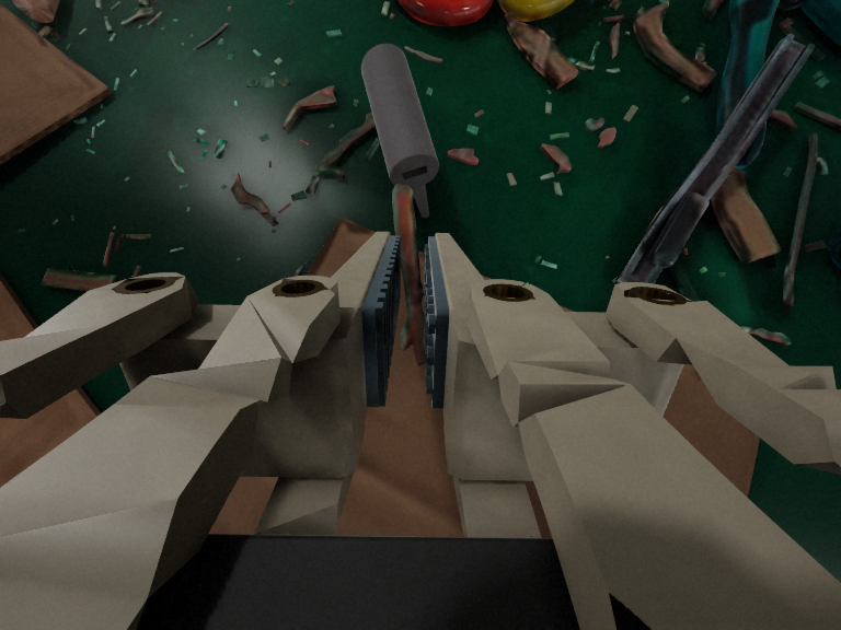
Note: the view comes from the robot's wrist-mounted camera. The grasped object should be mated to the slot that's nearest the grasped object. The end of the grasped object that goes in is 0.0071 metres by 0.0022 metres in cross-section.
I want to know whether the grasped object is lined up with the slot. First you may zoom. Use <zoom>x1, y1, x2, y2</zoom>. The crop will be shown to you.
<zoom>310, 130, 480, 300</zoom>
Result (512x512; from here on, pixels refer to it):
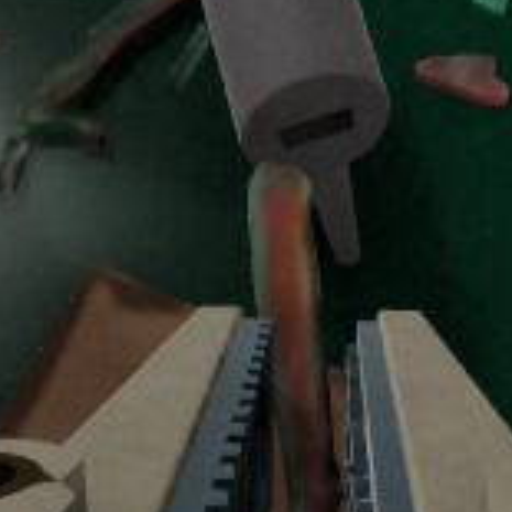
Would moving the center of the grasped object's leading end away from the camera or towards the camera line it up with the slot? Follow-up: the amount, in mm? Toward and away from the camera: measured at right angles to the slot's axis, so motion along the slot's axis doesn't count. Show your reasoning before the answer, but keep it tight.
Leading end at (274, 163), slot at (316, 129)
Gap along the axis ≈ 8.3 mm
Pushed straight in, it lands at (256, 97)
Its miss has a component of 48.3 px towards the camera
Scale that way ≈ 5.86 px/mm
Offset = 48.3 / 5.86 = 8.2 mm
So: Away, 8.2 mm
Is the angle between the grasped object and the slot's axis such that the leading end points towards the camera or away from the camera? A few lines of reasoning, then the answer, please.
If it were straight, the grasped object would be seen about 55° from end-on
It's seen about 66° from end-on
Its rear end leans 66 - 55 = 11° away from the camera, so its leading end points towards the camera
So: Towards
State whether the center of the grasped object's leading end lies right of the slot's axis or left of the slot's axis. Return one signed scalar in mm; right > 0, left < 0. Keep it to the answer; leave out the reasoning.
-5.4
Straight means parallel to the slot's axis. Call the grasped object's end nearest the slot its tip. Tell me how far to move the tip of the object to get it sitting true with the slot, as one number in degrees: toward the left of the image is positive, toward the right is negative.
9°
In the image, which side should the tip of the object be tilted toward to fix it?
Left
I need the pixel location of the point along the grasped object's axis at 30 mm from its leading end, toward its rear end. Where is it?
(304, 443)
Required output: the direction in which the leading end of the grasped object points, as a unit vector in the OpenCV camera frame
[-0.11, -0.99, 0.05]
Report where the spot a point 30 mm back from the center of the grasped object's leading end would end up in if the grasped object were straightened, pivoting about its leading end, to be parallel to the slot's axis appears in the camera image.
(344, 420)
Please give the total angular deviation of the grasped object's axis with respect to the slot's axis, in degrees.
13°
